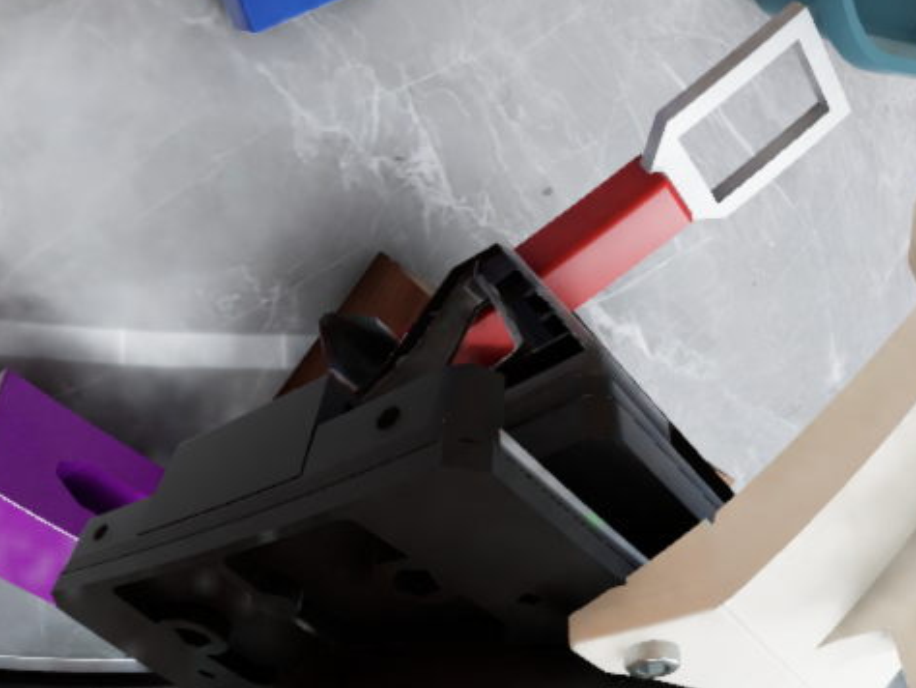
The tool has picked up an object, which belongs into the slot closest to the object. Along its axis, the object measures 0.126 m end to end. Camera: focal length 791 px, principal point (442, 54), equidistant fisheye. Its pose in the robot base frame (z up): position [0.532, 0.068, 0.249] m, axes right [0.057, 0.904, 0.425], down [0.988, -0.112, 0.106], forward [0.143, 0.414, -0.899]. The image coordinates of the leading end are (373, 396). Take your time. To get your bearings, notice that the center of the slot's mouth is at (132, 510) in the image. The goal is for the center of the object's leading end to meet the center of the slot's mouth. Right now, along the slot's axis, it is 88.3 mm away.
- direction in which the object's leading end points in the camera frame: [-0.79, 0.61, 0.05]
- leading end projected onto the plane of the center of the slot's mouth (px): (144, 530)
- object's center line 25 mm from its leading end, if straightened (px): (458, 340)
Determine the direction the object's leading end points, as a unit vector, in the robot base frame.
[0.56, -0.76, -0.32]
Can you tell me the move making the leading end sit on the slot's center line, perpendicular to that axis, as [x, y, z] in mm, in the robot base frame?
[-4.9, -2.0, -3.9]
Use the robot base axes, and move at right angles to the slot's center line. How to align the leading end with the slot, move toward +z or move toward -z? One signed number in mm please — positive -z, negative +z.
3.9
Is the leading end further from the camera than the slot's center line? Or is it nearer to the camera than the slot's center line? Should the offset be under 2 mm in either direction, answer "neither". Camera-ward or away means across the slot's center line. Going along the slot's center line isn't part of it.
neither
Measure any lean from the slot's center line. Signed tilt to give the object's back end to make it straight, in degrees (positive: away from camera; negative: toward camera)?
-7°
